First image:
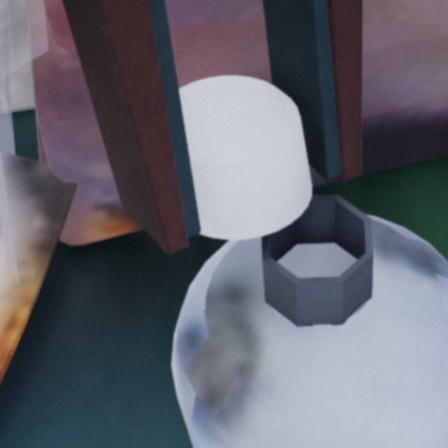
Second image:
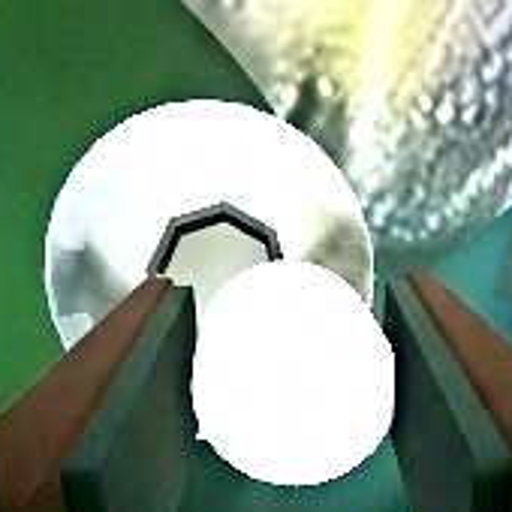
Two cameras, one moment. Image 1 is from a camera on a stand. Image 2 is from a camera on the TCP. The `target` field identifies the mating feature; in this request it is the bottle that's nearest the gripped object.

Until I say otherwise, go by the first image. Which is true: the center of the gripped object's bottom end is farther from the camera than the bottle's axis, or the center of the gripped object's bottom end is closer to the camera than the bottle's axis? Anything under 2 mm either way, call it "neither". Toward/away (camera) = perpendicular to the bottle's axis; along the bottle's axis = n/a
farther
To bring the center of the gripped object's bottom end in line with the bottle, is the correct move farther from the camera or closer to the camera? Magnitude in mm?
5.6 mm closer
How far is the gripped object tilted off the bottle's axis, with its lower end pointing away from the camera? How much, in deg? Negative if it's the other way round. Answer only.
-12
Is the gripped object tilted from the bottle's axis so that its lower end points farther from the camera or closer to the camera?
closer
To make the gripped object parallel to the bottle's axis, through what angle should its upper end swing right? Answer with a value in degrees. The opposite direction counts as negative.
2
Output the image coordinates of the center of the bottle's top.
(317, 237)
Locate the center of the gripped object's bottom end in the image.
(240, 192)
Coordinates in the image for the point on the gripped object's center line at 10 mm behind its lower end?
(235, 152)
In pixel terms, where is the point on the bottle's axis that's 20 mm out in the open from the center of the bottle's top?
(316, 173)
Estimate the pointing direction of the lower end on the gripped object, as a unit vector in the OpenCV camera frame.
[0.03, 0.73, 0.68]
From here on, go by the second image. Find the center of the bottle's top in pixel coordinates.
(218, 278)
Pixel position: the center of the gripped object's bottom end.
(287, 353)
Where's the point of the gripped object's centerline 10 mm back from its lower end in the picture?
(288, 371)
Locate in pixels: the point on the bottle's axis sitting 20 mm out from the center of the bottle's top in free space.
(216, 271)
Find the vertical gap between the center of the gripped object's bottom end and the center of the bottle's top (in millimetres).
8.3
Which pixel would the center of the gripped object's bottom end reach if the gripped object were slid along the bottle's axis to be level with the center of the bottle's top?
(283, 351)
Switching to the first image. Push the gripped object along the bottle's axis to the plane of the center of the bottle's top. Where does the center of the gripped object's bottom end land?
(242, 218)
